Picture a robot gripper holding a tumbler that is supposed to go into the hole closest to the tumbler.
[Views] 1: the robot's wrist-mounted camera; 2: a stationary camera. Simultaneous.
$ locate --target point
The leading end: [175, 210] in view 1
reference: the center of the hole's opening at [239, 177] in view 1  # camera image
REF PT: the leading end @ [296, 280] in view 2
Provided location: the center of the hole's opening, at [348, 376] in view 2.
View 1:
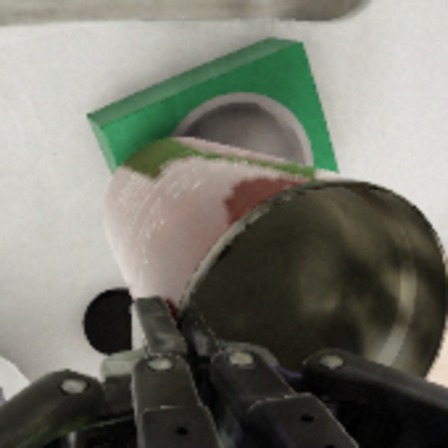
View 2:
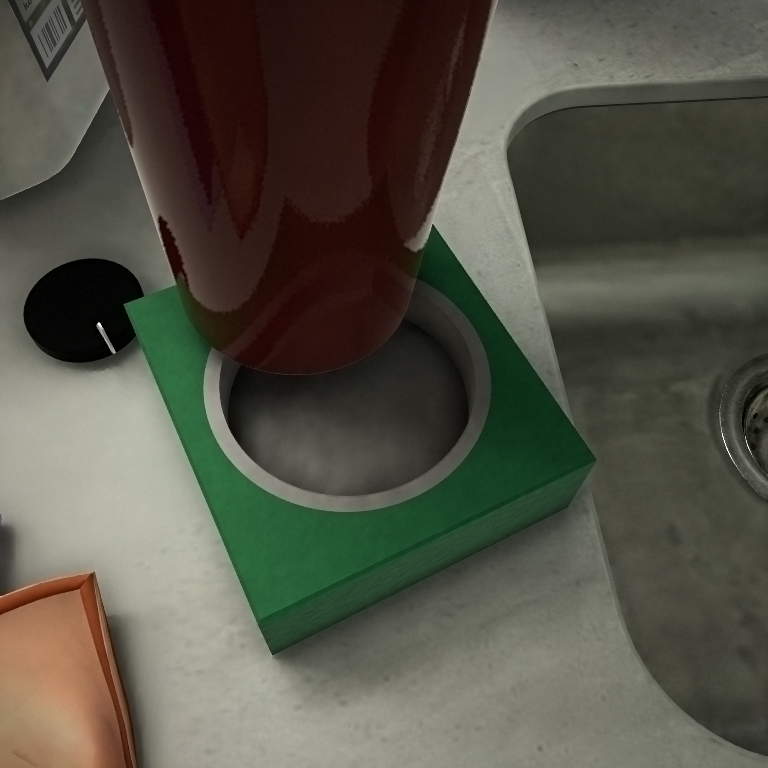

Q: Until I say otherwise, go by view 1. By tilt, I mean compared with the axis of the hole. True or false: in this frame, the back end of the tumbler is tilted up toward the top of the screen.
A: True
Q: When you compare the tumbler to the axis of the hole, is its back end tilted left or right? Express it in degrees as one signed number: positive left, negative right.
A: 1
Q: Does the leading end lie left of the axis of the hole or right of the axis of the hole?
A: left
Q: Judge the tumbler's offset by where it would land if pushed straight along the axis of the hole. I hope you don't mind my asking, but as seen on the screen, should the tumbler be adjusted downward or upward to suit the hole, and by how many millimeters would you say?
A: Upward, 14.5 mm
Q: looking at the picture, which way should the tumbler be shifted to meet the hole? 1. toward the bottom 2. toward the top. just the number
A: 2
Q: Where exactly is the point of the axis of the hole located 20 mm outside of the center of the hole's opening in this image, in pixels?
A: [256, 189]
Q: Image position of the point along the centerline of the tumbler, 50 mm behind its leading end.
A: [212, 241]
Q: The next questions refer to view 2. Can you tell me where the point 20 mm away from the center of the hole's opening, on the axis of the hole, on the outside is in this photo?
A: [347, 337]
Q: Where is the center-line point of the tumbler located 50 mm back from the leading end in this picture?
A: [294, 152]
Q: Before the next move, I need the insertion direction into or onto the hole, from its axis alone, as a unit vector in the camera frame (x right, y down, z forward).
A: [-0.03, 0.50, 0.87]
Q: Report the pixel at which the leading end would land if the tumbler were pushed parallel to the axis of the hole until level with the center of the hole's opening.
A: [297, 286]
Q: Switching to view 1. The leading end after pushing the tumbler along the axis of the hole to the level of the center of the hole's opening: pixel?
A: [173, 208]
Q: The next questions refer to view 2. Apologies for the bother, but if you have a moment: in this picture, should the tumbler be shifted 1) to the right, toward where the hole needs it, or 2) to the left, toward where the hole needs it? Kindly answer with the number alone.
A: 1
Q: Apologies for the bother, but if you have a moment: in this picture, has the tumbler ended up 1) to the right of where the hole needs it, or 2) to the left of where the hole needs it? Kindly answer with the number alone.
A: 2
